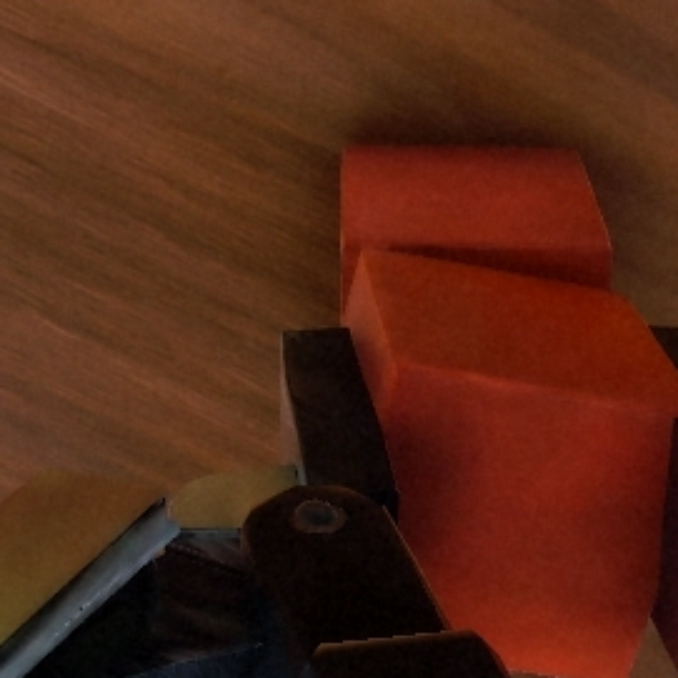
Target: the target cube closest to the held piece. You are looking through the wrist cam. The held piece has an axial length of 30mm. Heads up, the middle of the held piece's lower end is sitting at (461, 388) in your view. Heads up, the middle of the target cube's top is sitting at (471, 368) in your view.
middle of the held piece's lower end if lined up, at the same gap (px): (473, 380)
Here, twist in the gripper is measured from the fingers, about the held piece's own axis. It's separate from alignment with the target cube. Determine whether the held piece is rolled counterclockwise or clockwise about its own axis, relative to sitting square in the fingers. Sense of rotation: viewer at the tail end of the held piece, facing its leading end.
clockwise
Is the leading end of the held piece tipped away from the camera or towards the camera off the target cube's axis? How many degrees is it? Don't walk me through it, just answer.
away, 3°
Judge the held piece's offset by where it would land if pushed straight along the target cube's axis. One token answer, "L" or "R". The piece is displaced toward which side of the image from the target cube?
L
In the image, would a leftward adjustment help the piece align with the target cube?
No
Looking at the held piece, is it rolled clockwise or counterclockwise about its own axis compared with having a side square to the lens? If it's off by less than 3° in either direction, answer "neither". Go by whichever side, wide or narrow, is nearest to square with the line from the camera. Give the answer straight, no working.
clockwise
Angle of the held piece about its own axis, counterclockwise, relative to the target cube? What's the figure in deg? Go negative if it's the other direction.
-12
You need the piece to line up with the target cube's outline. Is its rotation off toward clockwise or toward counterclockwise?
It's off toward clockwise.
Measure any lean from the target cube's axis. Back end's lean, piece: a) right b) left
a
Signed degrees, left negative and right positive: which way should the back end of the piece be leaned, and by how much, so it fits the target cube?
-7°
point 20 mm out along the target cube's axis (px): (485, 465)
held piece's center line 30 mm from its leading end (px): (517, 528)
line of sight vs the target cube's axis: 29°
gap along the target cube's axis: 2.8 mm
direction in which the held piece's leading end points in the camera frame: [-0.02, -0.31, 0.95]
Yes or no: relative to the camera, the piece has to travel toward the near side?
Yes
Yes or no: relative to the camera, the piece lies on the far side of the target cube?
Yes
